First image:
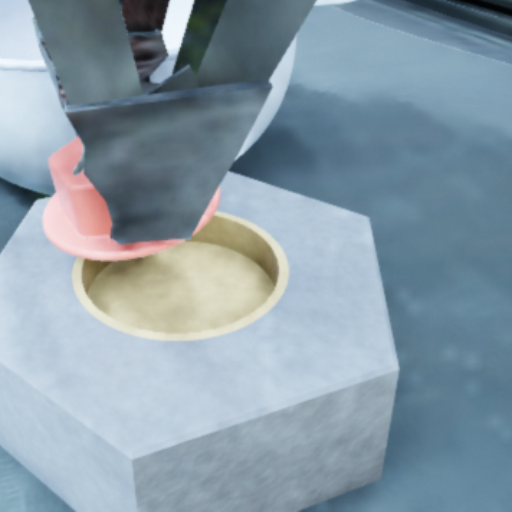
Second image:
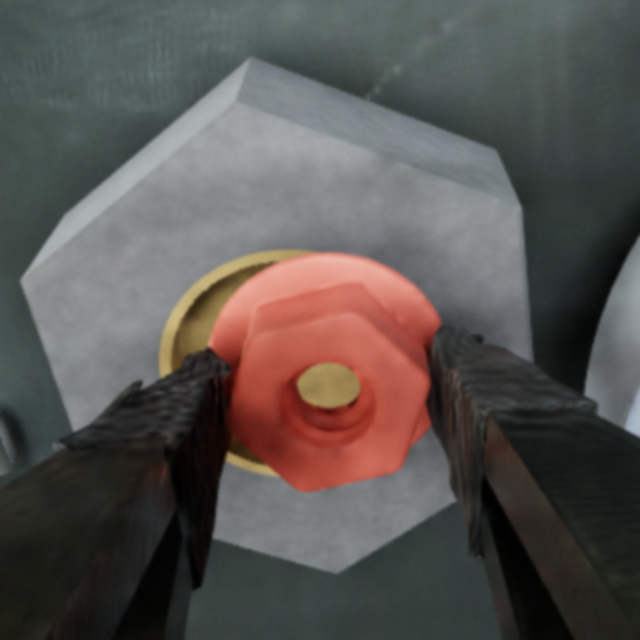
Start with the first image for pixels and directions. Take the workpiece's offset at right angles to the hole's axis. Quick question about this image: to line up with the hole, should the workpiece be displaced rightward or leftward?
It should be displaced rightward.
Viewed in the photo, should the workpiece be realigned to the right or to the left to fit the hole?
Right
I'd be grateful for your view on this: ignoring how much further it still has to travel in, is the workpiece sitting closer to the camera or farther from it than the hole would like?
farther
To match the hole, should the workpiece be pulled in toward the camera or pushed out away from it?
Pulled in
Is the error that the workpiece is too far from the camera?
Yes
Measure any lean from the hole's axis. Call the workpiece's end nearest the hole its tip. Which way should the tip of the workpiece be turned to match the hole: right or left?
Left
